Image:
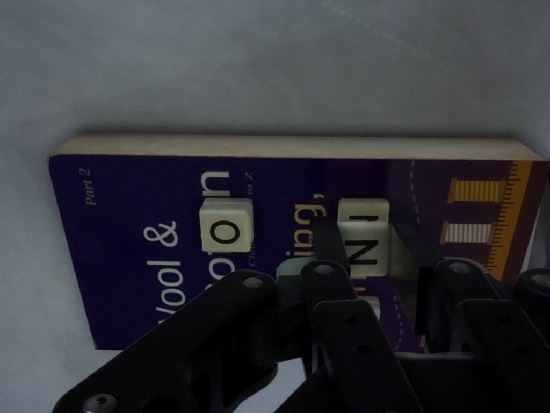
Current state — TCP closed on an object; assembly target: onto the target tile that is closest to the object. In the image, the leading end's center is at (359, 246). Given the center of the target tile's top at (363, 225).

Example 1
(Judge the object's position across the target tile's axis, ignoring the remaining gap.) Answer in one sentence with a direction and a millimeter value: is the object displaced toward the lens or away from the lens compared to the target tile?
It is displaced 6.2 mm toward the lens.
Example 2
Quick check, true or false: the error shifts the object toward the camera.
True
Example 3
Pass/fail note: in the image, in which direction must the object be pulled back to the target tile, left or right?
Right
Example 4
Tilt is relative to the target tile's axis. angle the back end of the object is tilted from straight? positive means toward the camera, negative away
+9°
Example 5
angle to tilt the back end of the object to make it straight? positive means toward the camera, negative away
-9°
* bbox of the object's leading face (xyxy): [330, 220, 388, 272]
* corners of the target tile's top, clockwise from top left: (339, 203), (390, 203), (385, 246), (336, 245)
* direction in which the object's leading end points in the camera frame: [0.00, -0.35, 0.94]
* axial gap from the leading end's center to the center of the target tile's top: 22.7 mm
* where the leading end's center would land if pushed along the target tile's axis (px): (352, 213)
